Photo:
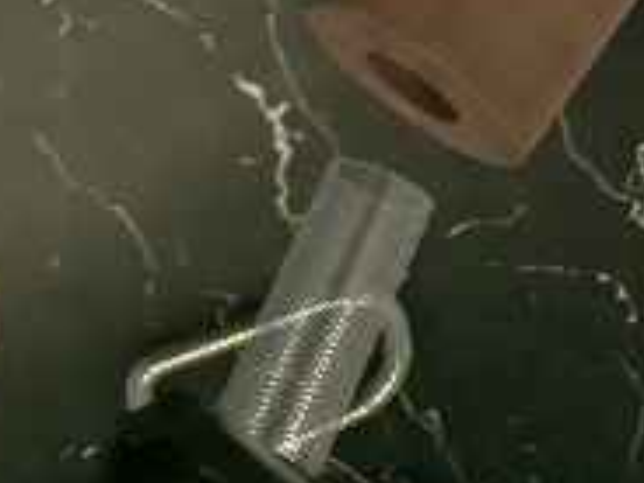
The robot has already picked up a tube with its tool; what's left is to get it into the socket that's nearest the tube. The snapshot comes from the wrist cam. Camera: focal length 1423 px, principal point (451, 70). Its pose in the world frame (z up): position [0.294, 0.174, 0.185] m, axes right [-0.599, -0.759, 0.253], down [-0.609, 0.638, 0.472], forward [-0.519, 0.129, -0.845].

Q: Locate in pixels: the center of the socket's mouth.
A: (412, 88)
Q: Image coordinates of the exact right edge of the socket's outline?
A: (459, 122)
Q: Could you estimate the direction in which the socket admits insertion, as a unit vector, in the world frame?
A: [0.00, -0.90, -0.44]
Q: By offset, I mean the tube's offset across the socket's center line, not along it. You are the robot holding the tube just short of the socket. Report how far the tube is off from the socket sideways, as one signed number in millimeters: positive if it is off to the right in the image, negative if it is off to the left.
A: +3.6 mm
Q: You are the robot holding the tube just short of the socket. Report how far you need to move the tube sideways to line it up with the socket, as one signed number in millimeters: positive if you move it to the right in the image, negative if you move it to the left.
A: -3.6 mm
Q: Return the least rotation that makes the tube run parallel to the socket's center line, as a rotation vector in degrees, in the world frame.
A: [-12, 3, -5]
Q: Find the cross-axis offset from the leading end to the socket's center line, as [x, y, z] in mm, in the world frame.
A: [1.6, 1.9, -3.8]
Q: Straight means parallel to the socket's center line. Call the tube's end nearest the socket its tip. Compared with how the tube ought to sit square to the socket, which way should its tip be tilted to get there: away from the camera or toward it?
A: Toward it
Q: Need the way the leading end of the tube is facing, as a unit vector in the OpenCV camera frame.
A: [0.37, -0.85, 0.37]
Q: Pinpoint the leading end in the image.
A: (381, 185)
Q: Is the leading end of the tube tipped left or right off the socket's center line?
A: Left
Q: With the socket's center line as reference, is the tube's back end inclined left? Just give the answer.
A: No
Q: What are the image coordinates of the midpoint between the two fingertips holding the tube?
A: (296, 416)
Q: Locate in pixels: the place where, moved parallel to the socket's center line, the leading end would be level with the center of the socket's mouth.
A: (441, 102)
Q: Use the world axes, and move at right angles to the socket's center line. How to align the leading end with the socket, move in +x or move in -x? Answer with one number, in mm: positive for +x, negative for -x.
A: 1.6
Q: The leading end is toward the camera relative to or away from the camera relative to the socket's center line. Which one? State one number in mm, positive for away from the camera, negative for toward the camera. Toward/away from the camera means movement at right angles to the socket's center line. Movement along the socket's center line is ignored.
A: -2.7
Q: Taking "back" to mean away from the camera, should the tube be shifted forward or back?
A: back
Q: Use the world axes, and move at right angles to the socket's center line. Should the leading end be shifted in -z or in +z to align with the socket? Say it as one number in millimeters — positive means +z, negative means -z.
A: -3.8
